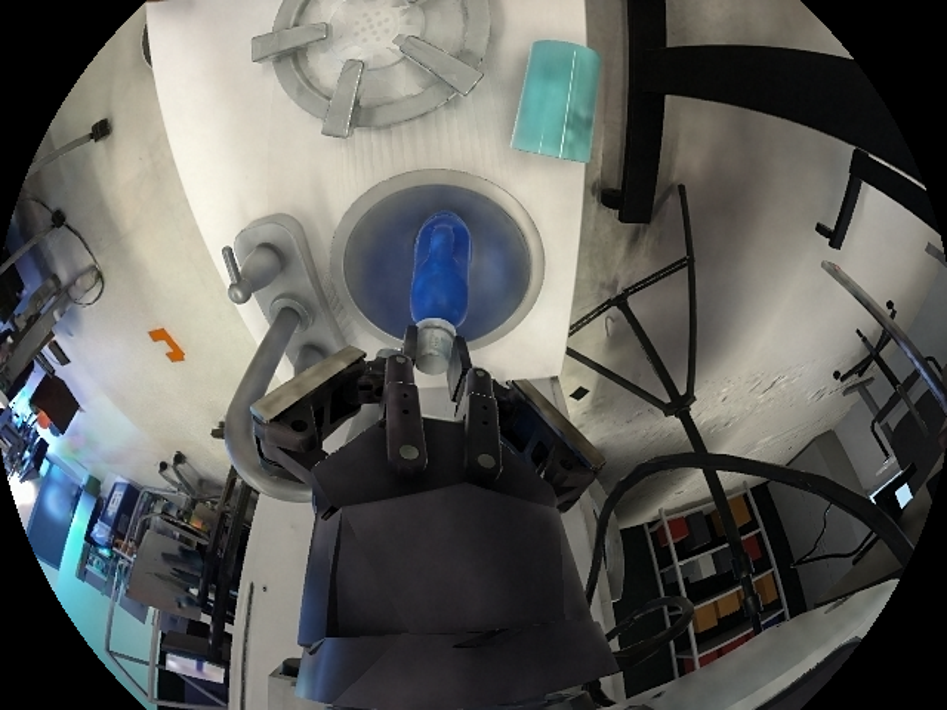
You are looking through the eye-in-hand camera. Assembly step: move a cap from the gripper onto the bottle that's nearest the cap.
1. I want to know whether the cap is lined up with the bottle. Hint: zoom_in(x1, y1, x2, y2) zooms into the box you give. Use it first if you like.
zoom_in(350, 260, 500, 410)
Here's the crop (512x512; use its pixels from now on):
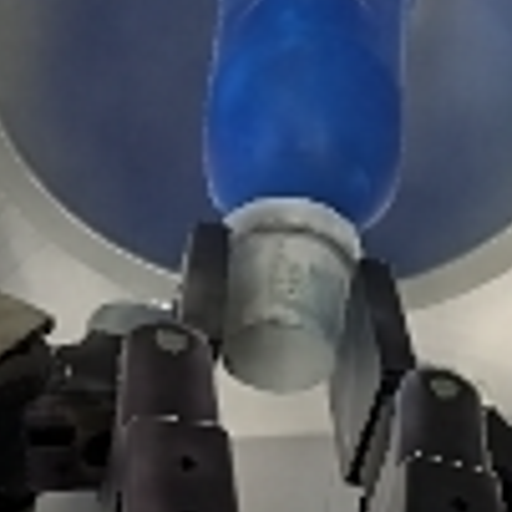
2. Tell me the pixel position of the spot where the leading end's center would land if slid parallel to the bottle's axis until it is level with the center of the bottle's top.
(291, 188)
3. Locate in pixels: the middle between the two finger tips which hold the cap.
(278, 293)
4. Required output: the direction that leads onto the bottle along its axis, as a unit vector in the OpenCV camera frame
[-0.05, -0.69, 0.72]
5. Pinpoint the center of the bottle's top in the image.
(302, 189)
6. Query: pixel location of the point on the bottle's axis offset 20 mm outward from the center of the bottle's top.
(298, 259)
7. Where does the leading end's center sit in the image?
(287, 248)
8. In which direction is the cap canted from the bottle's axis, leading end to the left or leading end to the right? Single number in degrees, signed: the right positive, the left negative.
2
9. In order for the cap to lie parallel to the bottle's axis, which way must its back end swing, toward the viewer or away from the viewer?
Toward
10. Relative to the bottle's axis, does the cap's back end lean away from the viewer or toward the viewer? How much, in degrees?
Away, 7°
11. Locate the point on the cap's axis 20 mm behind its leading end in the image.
(279, 338)
